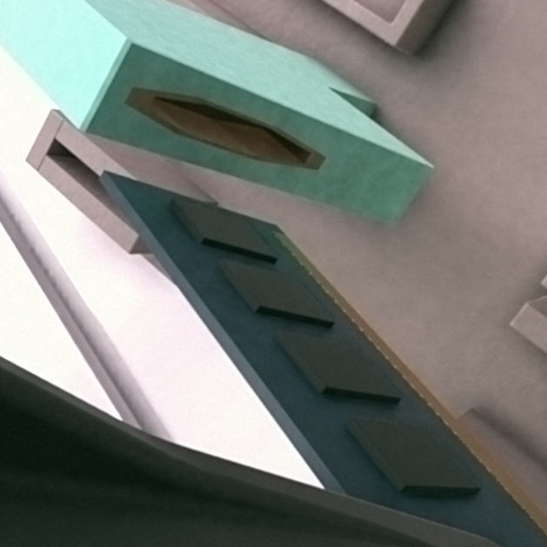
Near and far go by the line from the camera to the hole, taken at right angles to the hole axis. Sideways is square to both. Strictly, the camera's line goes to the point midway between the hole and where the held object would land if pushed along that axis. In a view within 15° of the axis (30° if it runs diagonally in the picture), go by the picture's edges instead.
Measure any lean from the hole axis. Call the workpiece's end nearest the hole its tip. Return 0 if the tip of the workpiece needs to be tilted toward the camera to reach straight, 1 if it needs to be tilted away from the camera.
0

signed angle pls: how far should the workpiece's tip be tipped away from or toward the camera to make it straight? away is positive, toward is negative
-6°

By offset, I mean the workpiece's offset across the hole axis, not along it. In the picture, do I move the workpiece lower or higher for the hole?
Move it higher in the picture.

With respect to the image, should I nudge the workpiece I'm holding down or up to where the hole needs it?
up
